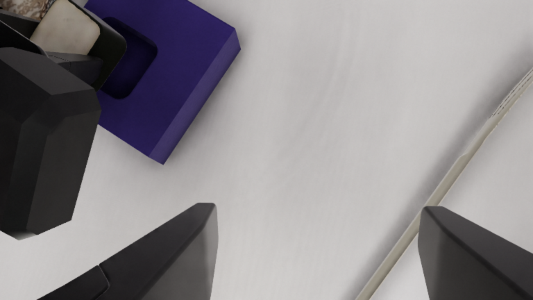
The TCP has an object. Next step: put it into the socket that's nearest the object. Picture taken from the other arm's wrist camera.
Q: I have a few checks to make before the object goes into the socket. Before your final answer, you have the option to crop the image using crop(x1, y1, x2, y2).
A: crop(10, 0, 210, 200)
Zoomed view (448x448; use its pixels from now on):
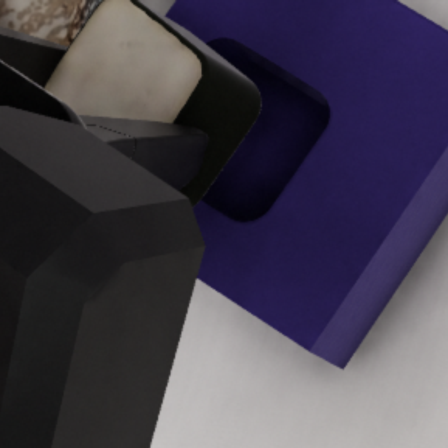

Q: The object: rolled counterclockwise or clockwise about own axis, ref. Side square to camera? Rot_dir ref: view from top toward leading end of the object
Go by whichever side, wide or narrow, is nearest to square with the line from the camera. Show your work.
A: Across its leading end, its midline runs from (137, 182) to (223, 57)
Square to the camera, that would run from (147, 189) to (213, 51)
So it's rolled about 11° clockwise
=> clockwise

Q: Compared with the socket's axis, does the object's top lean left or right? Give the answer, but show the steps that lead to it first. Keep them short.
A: Leading end at (180, 120)
20 mm back along its center line: (127, 94)
If it were straight, that would be at (147, 90)
The difference has a component of 20.6 px left
At about 4.01 px/mm, that's 20.6 / 4.01 = 5.1 mm
Its top leans asin(5.1 / 20) = 15° that way, so its leading end points right
=> left

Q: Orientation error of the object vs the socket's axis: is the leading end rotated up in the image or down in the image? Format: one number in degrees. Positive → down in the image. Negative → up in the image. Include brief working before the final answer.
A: Leading end at (180, 120)
20 mm back along its center line: (127, 94)
If it were straight, that would be at (147, 90)
The difference has a component of 2.4 px down in the image
At about 3.91 px/mm, that's 2.4 / 3.91 = 0.6 mm
Its top leans asin(0.6 / 20) = 2° that way, so its leading end points up in the image
=> -2

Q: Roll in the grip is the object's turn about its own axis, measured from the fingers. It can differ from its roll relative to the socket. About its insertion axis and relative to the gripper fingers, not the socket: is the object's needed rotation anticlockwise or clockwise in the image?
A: anticlockwise

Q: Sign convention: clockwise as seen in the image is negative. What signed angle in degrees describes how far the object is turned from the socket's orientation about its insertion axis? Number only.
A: -6

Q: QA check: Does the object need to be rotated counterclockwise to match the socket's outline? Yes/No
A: Yes

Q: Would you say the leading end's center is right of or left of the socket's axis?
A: left

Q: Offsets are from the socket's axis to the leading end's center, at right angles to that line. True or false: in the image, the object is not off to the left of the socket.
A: False

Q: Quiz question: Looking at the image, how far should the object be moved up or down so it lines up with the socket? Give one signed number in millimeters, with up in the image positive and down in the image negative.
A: +0.9 mm

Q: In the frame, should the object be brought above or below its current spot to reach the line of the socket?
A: Above

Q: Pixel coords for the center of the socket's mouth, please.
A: (233, 128)

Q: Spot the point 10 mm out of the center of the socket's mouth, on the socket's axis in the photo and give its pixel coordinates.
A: (220, 114)
